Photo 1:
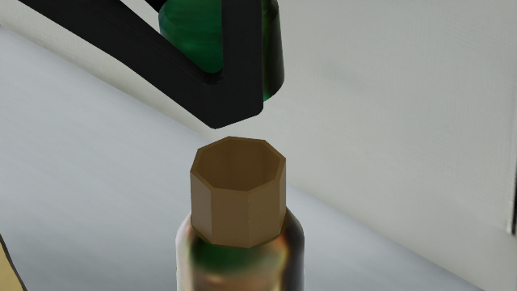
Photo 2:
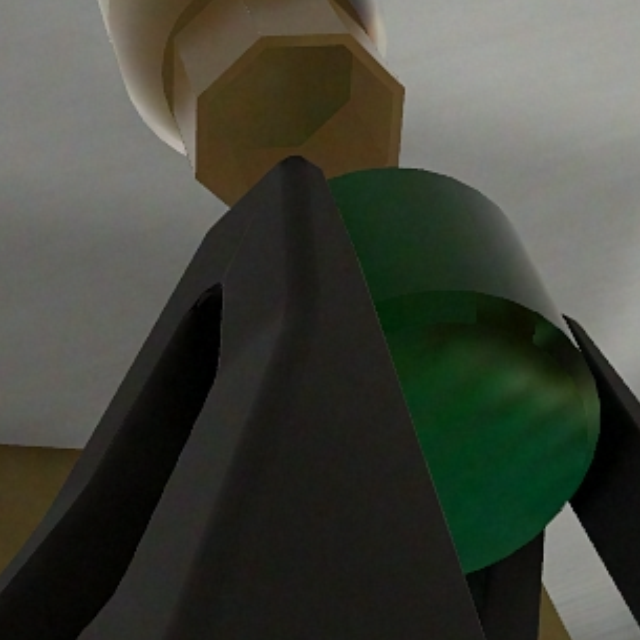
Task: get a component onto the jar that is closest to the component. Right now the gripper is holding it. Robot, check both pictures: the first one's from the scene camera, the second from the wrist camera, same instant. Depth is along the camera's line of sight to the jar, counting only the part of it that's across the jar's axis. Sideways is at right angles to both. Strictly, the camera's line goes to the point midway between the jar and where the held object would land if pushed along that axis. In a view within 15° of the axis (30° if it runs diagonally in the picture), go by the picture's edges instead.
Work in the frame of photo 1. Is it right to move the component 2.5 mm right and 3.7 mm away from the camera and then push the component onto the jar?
No. Swing the component's back end 3 deg right and 4 deg towards the camera, pivoting on its leading end. Then make that move, and guide it straight on.
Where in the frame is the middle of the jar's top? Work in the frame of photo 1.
[237, 164]
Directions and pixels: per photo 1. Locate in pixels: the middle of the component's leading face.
[225, 80]
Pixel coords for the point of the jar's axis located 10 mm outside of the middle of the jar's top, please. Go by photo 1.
[236, 135]
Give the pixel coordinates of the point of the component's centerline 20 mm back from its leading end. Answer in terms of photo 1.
[219, 13]
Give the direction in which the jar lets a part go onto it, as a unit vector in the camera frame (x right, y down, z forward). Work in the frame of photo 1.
[0.02, 0.79, 0.61]
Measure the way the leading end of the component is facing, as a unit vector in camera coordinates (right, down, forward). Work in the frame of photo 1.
[0.08, 0.83, 0.55]
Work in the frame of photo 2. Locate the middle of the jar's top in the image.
[300, 134]
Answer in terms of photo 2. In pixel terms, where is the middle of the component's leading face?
[382, 306]
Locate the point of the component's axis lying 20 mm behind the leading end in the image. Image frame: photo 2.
[423, 434]
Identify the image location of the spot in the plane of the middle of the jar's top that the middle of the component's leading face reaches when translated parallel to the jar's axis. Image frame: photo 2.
[314, 164]
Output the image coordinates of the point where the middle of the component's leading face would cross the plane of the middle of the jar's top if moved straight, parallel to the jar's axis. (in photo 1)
[229, 173]
